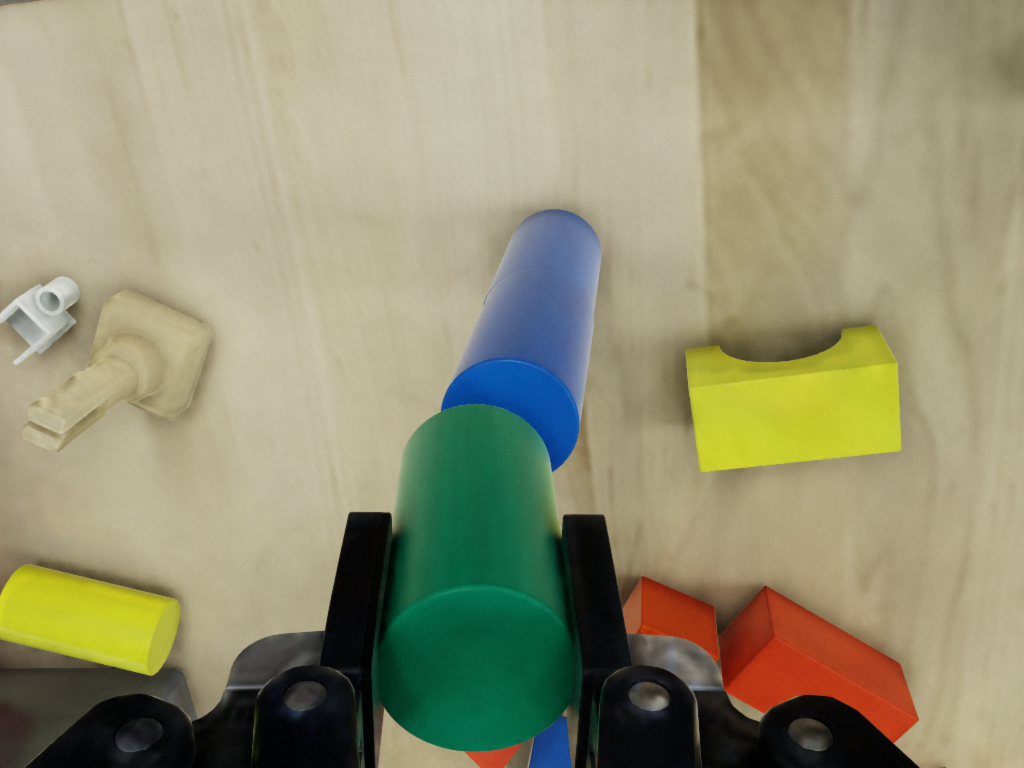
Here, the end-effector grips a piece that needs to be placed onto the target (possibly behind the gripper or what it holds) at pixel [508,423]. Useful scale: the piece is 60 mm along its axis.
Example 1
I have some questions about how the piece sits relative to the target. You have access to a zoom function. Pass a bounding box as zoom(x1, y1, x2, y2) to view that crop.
zoom(220, 198, 790, 768)
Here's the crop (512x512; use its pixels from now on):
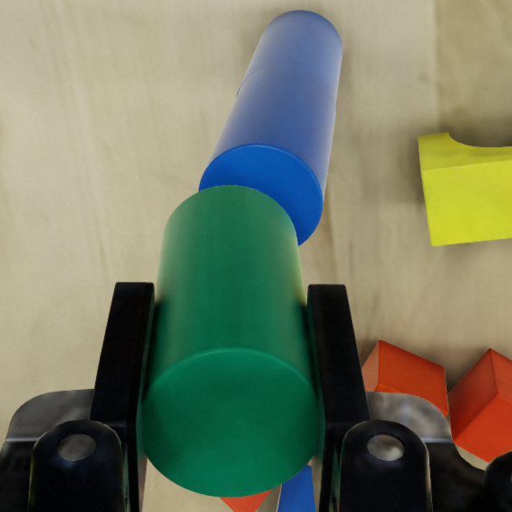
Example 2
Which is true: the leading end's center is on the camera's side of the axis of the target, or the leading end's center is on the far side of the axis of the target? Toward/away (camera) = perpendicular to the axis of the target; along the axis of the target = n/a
far side
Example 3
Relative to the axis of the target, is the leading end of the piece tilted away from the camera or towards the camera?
away
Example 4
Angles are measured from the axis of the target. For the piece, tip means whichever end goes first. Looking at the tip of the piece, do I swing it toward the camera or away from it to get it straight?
Toward
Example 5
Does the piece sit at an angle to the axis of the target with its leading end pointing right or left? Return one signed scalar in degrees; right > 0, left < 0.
-8.5
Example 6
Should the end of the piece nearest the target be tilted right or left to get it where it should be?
right
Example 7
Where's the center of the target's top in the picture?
(259, 202)
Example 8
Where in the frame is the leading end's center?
(229, 245)
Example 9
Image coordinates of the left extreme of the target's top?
(198, 184)
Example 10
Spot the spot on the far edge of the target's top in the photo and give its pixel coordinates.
(243, 254)
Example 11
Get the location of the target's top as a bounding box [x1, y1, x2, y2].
[198, 145, 322, 257]
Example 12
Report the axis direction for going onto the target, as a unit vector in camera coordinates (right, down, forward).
[0.12, -0.42, 0.90]
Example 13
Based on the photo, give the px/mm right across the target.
4.3
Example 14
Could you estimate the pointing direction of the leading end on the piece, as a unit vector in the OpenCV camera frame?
[-0.04, -0.40, 0.92]
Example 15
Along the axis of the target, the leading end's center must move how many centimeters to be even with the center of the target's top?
1.7 cm
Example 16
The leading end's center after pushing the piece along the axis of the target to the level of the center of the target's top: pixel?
(240, 209)
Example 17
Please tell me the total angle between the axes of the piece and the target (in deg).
9.2°
